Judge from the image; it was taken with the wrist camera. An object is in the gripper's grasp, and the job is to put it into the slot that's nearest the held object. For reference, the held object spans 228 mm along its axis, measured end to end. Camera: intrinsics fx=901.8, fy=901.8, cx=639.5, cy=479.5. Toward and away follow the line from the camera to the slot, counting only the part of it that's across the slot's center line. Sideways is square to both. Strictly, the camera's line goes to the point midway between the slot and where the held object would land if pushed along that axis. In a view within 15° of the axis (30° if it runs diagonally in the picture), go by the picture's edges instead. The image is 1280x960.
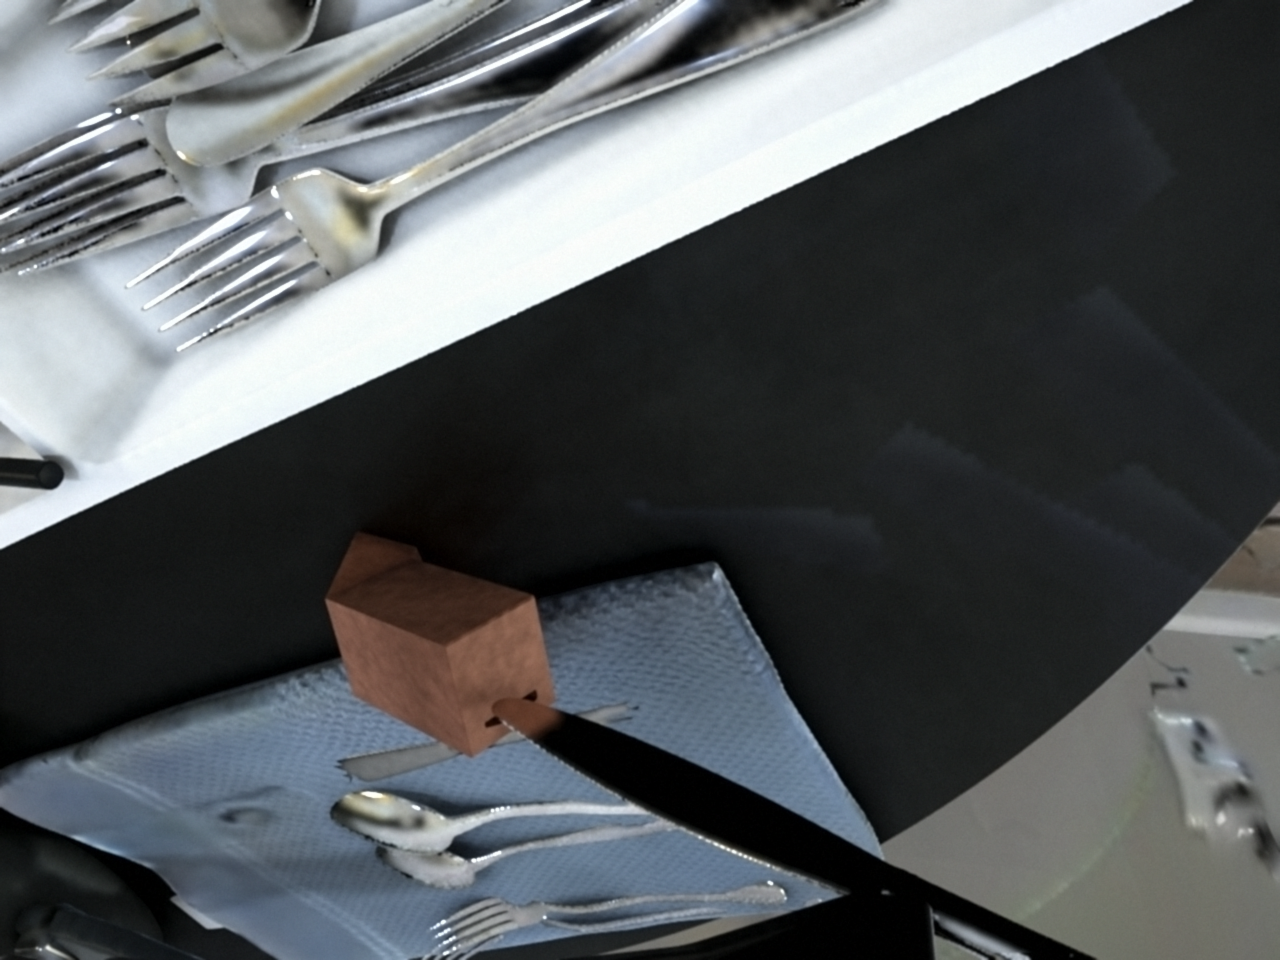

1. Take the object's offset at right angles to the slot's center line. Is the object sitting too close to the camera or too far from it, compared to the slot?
Too close

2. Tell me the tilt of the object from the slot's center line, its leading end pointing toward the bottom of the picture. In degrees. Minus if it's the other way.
-1.2

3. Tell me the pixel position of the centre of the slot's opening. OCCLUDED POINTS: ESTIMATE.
(512, 711)

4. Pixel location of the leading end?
(496, 702)

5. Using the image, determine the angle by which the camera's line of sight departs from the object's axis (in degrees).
42.9°

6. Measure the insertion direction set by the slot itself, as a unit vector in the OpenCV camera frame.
[-0.73, -0.11, 0.68]

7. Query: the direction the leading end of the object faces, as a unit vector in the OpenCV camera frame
[-0.72, -0.13, 0.68]

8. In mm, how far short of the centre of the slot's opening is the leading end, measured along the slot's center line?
3.7 mm

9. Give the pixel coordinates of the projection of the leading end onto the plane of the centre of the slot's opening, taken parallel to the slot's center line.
(487, 698)
